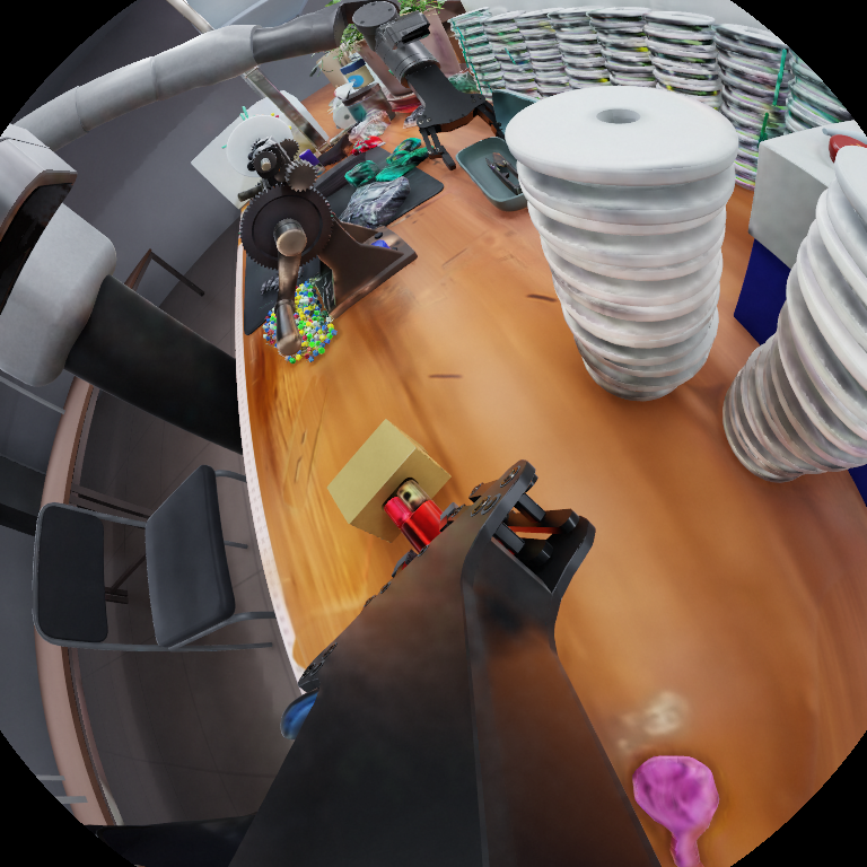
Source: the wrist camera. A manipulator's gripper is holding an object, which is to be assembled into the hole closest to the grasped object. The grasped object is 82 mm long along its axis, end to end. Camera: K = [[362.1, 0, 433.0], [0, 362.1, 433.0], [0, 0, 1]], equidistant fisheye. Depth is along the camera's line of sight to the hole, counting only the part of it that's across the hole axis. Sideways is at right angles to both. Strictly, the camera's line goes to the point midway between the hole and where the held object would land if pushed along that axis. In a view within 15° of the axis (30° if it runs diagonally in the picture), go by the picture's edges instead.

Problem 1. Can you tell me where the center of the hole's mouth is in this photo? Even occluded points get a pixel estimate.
[400, 496]
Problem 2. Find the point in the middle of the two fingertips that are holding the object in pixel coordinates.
[439, 542]
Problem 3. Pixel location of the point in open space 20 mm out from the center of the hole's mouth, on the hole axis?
[420, 520]
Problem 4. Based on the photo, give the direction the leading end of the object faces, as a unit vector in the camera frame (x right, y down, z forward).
[-0.56, -0.51, 0.65]
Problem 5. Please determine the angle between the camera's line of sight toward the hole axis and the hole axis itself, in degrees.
48
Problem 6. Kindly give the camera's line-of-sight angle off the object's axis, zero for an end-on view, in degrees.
53
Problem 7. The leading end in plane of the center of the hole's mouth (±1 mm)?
yes
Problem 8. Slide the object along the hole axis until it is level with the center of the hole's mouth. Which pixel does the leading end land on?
[398, 494]
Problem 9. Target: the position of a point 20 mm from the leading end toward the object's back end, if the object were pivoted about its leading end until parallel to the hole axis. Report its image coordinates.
[420, 519]
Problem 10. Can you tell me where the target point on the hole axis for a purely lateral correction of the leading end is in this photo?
[401, 497]
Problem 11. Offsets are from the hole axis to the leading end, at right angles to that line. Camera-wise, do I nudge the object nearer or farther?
farther
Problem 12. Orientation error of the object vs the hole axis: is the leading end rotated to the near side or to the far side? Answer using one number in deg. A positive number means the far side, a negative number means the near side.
-5
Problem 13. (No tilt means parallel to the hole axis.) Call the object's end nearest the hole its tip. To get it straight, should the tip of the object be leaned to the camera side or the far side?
Lean it 5° to the far side.
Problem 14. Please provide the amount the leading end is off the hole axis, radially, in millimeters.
2.0
